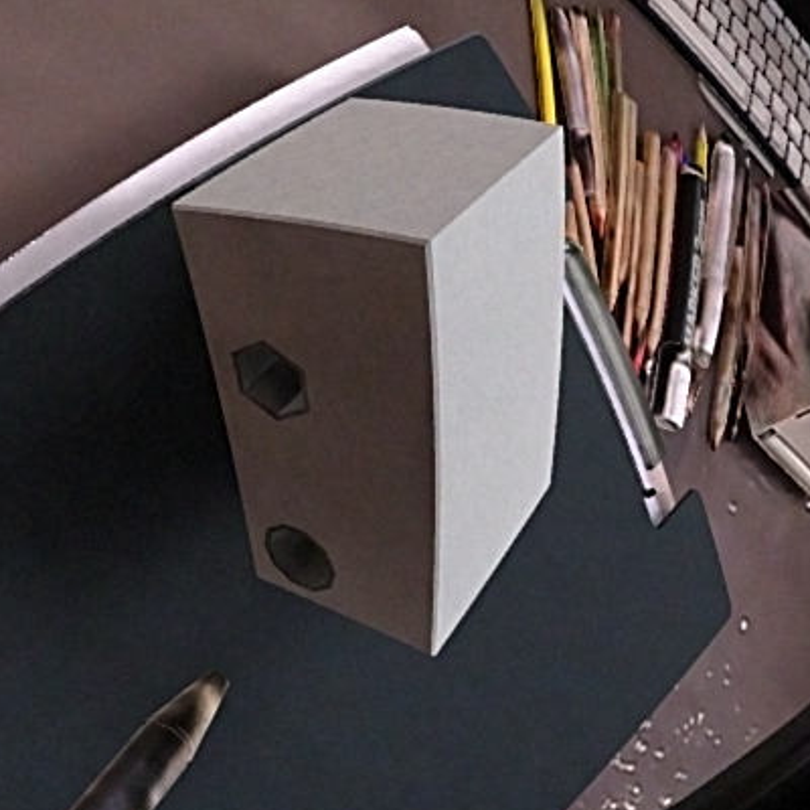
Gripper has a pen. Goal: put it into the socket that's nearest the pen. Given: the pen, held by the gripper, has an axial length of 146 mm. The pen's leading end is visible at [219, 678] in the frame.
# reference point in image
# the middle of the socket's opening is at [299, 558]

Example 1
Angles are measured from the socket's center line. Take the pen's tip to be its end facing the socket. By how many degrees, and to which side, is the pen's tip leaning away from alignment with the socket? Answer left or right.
1.5 degrees, left
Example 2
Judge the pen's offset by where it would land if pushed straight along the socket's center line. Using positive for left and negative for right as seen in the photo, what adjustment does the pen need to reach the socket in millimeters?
+3.4 mm
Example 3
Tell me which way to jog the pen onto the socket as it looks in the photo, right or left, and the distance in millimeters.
Left, 3.4 millimeters
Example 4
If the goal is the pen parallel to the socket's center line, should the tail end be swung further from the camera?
Yes
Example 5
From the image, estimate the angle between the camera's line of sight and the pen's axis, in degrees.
49.7
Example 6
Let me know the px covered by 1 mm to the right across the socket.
5.3
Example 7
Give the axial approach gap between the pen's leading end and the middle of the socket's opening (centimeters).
3.00
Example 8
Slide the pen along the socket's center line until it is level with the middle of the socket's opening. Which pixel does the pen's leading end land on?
[312, 570]
